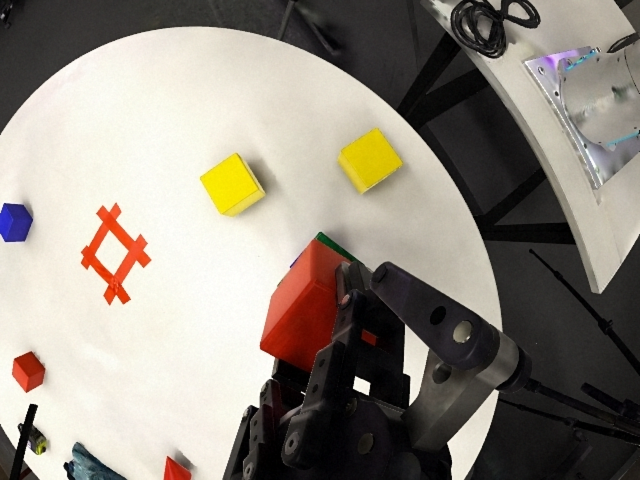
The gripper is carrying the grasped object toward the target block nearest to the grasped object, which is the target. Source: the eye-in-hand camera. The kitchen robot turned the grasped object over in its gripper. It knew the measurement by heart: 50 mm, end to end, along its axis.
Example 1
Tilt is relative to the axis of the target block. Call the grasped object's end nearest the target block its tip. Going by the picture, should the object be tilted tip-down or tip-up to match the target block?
tip-down
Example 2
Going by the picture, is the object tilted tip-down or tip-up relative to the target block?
tip-up
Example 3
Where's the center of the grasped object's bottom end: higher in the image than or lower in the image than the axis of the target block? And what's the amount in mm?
0.0 mm
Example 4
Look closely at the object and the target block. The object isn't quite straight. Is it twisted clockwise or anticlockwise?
anticlockwise
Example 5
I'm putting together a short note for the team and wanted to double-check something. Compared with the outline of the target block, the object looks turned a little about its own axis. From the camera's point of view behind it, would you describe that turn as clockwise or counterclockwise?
Counterclockwise
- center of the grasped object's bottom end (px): (324, 288)
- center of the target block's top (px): (326, 283)
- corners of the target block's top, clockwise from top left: (322, 232), (376, 279), (330, 331), (275, 286)
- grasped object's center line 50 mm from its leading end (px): (325, 341)
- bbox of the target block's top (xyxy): [275, 232, 376, 331]
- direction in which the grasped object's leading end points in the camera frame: [-0.01, -0.37, 0.93]
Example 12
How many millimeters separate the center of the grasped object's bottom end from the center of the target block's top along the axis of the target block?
Can't tell exactly from nearly end-on: roughly 15 to 37 mm. A look from the side would settle it.
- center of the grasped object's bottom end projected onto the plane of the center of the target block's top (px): (323, 283)
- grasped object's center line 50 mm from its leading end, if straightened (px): (326, 308)
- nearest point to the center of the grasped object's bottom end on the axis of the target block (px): (327, 288)
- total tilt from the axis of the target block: 20°
